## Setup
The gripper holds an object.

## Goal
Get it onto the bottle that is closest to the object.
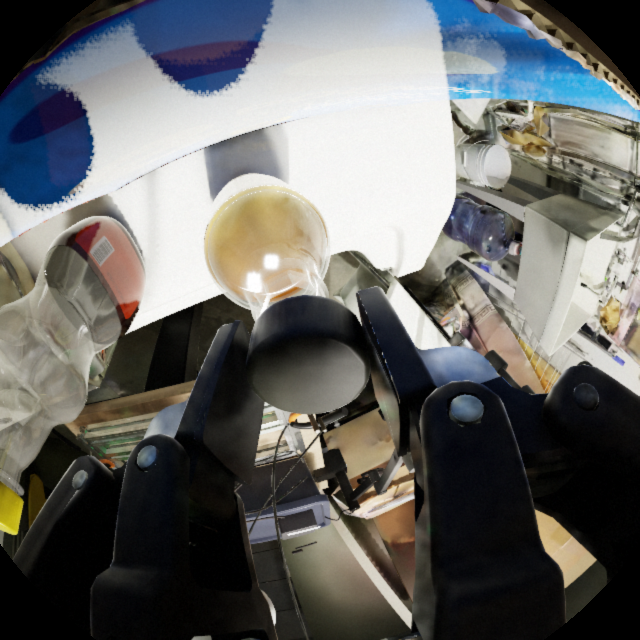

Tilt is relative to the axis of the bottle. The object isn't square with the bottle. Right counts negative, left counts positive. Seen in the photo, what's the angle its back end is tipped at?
15°
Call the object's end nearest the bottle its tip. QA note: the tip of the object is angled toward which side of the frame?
Right
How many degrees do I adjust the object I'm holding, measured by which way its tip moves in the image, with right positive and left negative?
-15°
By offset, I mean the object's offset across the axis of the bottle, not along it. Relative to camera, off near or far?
Near
